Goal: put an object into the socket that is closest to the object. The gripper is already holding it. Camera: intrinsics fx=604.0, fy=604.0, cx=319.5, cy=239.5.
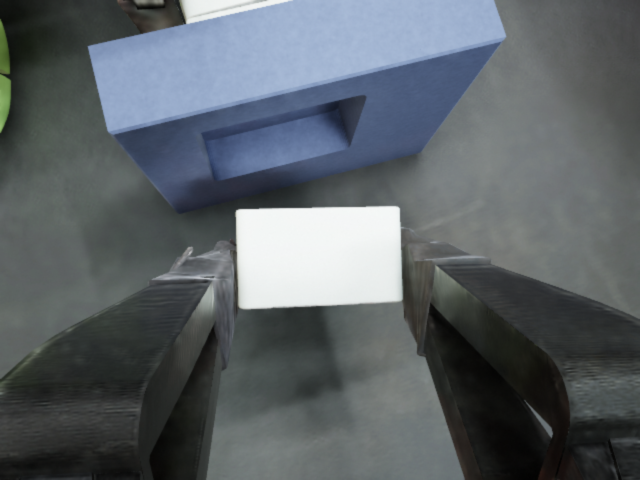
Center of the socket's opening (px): [282, 142]
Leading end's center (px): [311, 214]
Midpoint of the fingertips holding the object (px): [314, 246]
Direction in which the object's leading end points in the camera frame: [-0.03, -1.00, 0.04]
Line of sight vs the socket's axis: 72°
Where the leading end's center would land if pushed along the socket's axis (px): [286, 128]

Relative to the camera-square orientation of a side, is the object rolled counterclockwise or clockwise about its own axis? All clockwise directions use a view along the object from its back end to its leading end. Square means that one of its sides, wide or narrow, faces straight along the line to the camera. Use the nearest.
Clockwise

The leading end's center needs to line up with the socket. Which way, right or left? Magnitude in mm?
Left, 2 mm

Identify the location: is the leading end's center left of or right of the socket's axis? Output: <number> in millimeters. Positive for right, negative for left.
+2

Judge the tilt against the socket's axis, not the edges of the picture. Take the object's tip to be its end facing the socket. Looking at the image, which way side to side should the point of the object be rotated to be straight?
Left

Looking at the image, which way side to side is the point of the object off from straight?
Right

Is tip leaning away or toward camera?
toward

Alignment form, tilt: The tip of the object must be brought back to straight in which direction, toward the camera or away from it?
The tip must be brought back 6° away from the camera.

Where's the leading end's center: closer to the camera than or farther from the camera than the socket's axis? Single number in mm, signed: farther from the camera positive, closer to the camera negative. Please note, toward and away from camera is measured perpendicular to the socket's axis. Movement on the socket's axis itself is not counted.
-10

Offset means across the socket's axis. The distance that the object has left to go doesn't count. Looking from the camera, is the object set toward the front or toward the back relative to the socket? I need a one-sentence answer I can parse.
It is set toward the front.

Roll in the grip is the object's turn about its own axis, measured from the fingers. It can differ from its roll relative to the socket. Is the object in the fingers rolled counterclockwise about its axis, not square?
No
